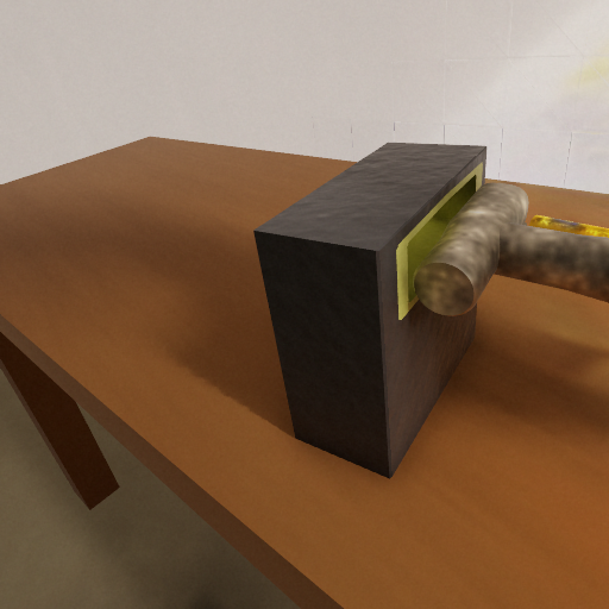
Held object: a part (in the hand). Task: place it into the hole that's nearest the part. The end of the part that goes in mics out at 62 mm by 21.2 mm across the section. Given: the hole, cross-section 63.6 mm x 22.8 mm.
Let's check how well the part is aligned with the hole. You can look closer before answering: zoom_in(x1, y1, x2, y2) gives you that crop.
zoom_in(290, 130, 580, 420)
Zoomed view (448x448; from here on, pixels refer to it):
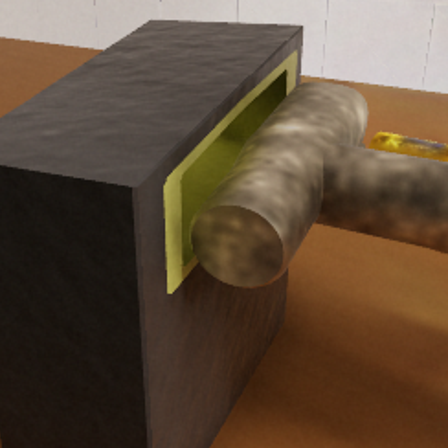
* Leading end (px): [238, 166]
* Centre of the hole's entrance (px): [239, 159]
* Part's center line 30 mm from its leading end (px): [380, 194]
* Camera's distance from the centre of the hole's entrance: 18.2 cm
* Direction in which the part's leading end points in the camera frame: [-0.84, -0.26, 0.48]
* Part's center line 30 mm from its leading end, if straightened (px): [381, 186]

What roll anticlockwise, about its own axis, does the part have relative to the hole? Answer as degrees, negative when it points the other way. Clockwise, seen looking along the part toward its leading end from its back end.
1

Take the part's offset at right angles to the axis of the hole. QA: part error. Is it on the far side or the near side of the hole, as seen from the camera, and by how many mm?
Near side, 3 mm

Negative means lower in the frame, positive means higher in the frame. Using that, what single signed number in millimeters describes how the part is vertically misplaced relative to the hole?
-2 mm

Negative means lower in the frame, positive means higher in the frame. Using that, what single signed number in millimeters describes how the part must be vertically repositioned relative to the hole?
+2 mm

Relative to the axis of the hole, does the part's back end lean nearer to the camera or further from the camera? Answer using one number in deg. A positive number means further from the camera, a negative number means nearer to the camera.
3

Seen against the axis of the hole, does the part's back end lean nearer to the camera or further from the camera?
Further

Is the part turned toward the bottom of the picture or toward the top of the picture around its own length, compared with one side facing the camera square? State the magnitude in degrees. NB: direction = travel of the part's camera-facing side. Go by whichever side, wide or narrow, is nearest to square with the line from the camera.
Down, 29 degrees

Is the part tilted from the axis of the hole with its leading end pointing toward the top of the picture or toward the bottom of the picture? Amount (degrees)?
Up, 3 degrees

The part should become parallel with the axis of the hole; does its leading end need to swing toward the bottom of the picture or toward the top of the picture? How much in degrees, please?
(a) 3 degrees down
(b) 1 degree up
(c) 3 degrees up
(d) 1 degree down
a
